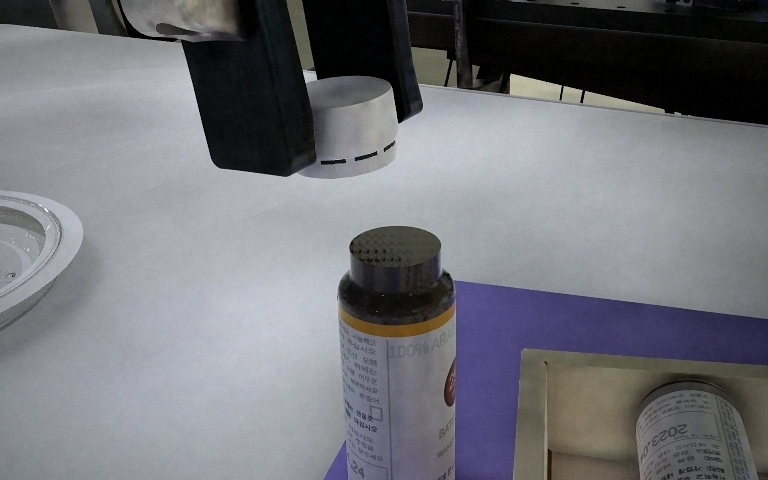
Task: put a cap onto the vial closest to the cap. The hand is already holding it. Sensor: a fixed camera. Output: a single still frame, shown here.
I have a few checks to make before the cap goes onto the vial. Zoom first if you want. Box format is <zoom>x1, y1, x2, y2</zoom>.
<zoom>180, 40, 490, 350</zoom>
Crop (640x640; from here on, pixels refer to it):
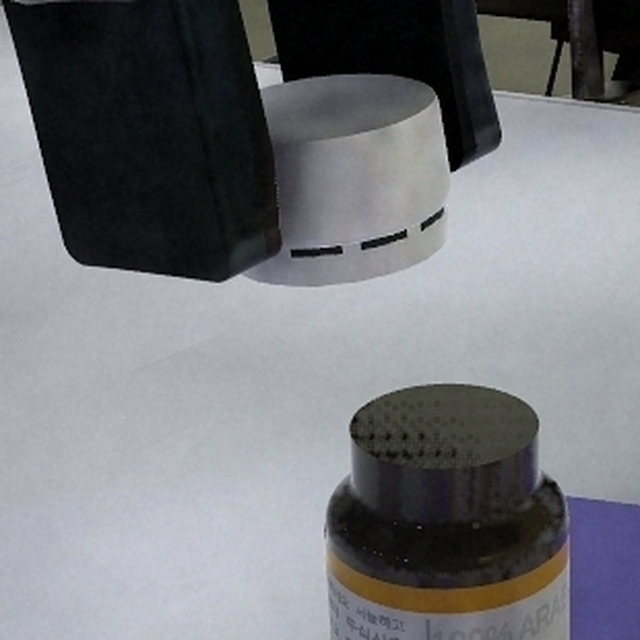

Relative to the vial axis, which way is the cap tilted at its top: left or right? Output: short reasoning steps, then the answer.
Leading end at (339,245)
10 mm back along its center line: (325,142)
If it were straight, that would be at (333,142)
The difference has a component of 8.0 px left
At about 11.02 px/mm, that's 8.0 / 11.02 = 0.7 mm
Its top leans asin(0.7 / 10) = 4° that way, so its leading end points right
Answer: Left

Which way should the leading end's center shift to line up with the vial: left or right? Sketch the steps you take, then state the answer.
Leading end at (339,245), vial at (444,423)
Gap along the axis ≈ 17.3 mm
Pushed straight on, it lands at (349,412)
Its miss has a component of 94.1 px left
Scale that way ≈ 10.35 px/mm
Offset = 94.1 / 10.35 = 9.1 mm
Answer: Right

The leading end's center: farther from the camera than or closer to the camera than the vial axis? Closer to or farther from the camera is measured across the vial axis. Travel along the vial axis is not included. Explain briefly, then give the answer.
Leading end at (339,245), vial at (444,423)
Gap along the axis ≈ 17.3 mm
Pushed straight on, it lands at (349,412)
Its miss has a component of 15.8 px farther from the camera
Scale that way ≈ 4.58 px/mm
Offset = 15.8 / 4.58 = 3.4 mm
Answer: Farther
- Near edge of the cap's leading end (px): (338,286)
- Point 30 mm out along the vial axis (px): (433,120)
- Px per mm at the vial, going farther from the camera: 4.7
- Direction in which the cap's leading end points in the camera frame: [0.11, 0.90, 0.43]
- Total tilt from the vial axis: 4°
